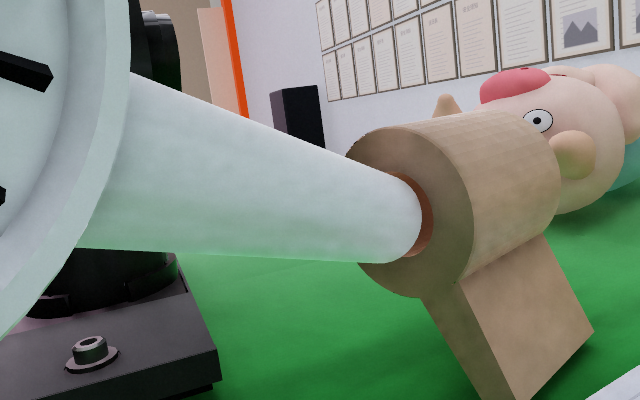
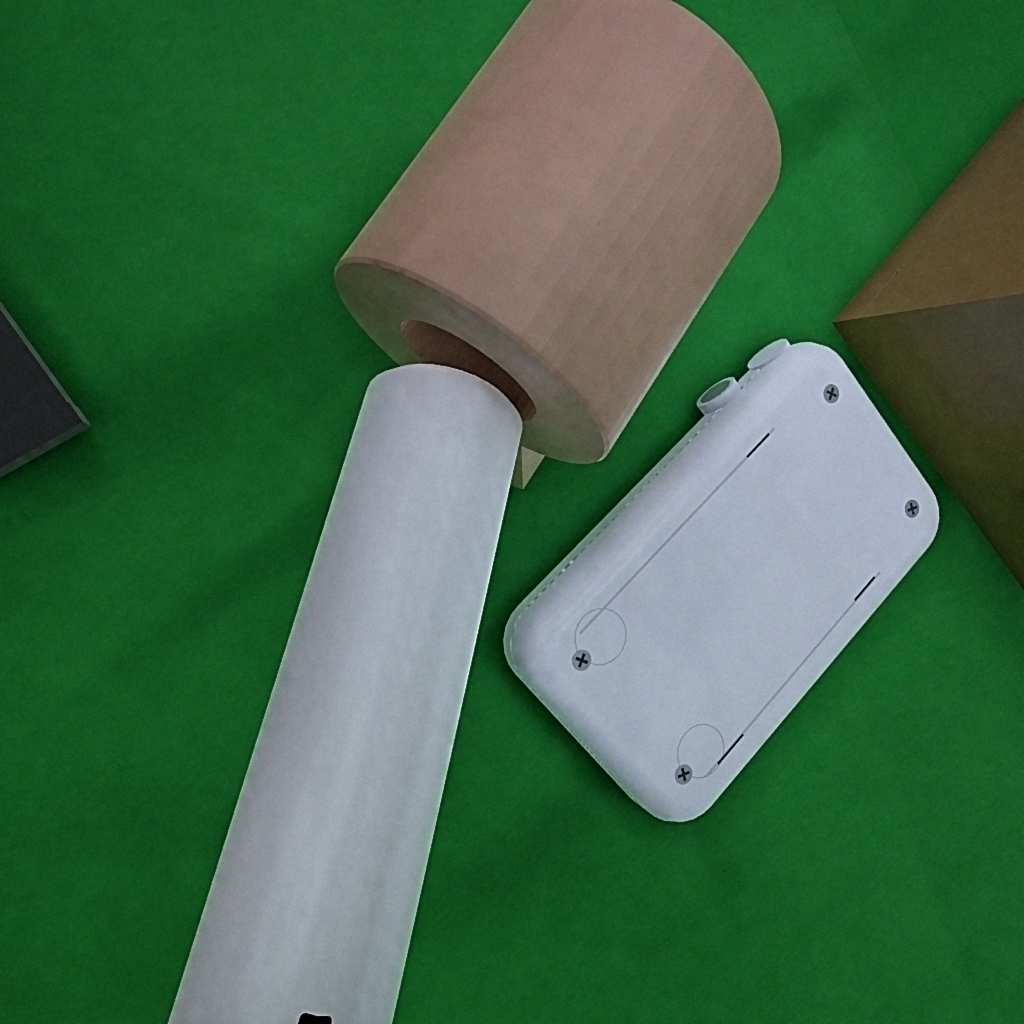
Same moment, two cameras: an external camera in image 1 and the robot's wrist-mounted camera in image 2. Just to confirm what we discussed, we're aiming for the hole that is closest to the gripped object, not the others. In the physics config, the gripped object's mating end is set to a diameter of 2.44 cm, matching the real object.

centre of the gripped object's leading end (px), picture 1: [382, 219]
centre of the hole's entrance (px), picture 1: [396, 214]
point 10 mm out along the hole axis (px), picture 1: [373, 223]
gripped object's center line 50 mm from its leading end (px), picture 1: [270, 195]
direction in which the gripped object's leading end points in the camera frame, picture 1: [0.54, 0.13, 0.83]
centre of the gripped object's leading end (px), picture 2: [447, 404]
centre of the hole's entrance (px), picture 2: [468, 372]
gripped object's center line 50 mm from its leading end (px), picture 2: [359, 729]
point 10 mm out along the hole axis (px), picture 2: [432, 424]
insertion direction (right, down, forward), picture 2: [0.54, -0.83, 0.17]
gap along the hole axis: 6.2 mm
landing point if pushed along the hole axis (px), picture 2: [468, 372]
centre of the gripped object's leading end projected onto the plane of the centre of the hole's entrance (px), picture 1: [396, 214]
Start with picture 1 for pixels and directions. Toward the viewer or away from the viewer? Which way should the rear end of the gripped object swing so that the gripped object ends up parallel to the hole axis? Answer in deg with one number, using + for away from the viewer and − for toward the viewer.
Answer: 20
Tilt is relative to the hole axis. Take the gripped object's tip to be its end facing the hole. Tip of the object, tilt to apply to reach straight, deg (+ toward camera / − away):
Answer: 20°
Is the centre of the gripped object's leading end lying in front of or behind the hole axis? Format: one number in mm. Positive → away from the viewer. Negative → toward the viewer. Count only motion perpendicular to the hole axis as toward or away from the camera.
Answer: -0.1
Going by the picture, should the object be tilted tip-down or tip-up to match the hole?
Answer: tip-up
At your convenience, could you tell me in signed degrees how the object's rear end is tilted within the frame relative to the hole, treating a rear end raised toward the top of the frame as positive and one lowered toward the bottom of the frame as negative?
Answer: +14°
